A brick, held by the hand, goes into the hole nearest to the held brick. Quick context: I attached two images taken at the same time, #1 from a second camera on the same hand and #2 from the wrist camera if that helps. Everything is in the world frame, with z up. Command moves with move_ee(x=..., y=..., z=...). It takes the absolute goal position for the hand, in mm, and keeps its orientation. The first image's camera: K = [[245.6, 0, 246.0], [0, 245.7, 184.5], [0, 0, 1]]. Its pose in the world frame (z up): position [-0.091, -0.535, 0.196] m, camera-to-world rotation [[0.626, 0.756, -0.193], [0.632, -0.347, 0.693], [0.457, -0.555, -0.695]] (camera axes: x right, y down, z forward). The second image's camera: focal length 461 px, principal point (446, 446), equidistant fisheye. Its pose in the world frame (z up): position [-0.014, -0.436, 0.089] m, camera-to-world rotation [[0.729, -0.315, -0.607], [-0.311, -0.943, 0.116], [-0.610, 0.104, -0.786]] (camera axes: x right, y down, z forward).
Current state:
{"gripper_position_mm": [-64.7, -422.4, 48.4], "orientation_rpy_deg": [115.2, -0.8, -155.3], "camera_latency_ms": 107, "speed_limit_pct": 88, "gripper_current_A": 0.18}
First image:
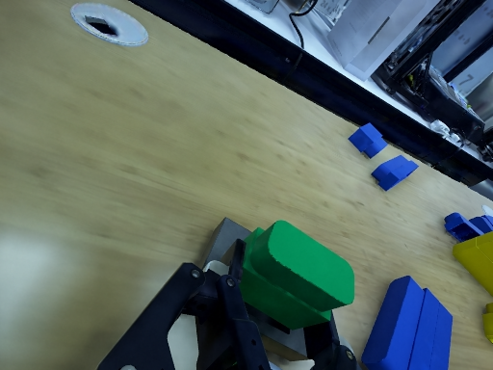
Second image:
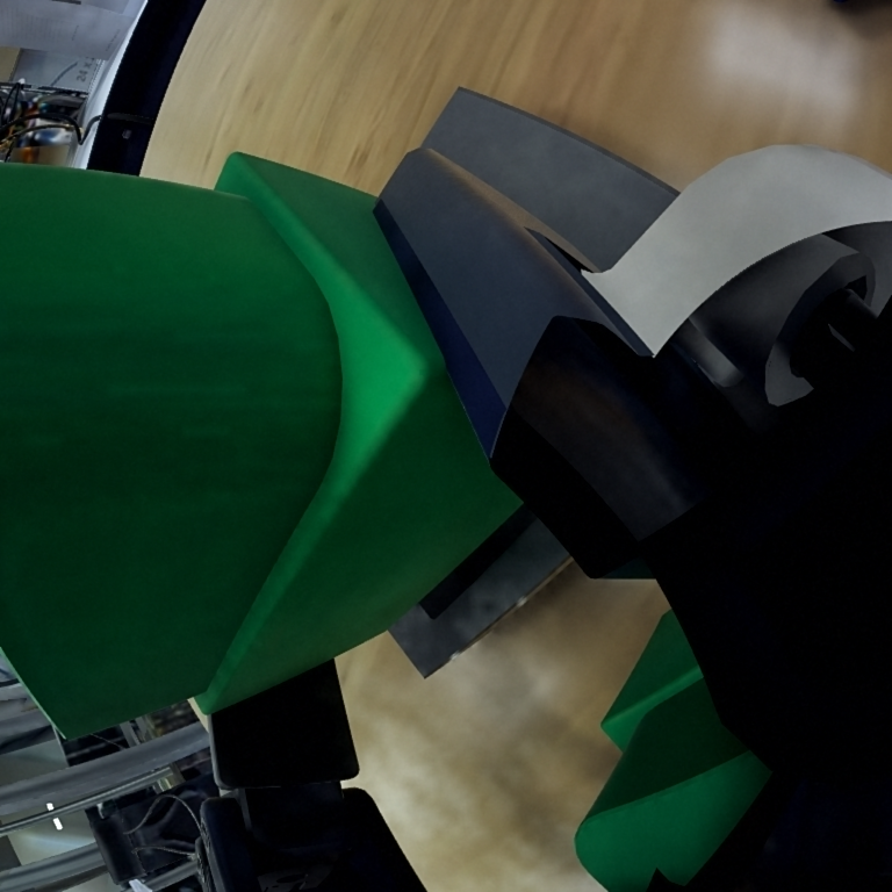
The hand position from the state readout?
[-64.7, -422.4, 48.4]

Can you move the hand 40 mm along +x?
move_ee(x=-24.7, y=-422.4, z=48.4)

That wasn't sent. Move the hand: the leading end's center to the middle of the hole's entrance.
move_ee(x=-62.5, y=-422.0, z=38.2)
